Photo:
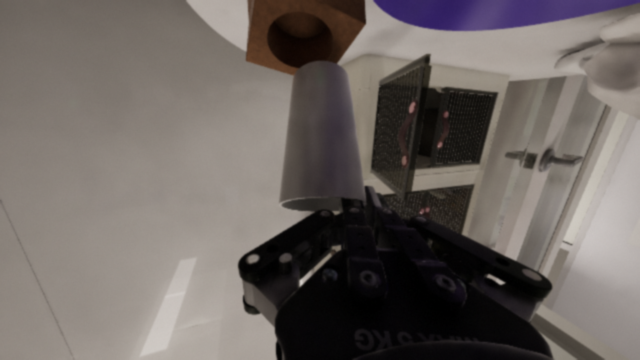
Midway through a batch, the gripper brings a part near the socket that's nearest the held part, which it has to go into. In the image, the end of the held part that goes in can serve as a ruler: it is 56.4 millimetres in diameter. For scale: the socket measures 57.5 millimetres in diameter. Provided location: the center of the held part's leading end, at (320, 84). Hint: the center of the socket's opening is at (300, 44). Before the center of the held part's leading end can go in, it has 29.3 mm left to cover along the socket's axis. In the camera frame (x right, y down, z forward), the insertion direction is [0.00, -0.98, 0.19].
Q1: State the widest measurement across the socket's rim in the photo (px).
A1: 67 px
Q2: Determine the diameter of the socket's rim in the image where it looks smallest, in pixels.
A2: 56 px
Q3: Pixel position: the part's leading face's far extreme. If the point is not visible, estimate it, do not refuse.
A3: (319, 103)
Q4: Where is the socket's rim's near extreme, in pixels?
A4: (299, 11)
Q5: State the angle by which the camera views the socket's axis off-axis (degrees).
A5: 45°
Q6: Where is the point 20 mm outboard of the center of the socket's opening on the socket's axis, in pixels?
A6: (300, 64)
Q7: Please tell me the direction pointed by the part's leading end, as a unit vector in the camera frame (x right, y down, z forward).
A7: [-0.01, -0.96, 0.29]
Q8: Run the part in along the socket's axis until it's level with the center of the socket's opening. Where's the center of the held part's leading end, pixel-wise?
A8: (320, 57)
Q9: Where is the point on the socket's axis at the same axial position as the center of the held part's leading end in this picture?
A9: (300, 73)
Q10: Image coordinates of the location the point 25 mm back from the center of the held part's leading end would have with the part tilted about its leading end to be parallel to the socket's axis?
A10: (321, 109)
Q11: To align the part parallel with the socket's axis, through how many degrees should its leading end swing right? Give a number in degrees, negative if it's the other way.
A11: 0
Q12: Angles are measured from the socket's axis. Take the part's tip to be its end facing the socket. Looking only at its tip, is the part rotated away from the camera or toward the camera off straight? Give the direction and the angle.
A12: Away from the camera, 6°
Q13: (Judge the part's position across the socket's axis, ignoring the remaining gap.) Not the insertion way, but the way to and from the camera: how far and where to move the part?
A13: 13.2 mm closer to the camera
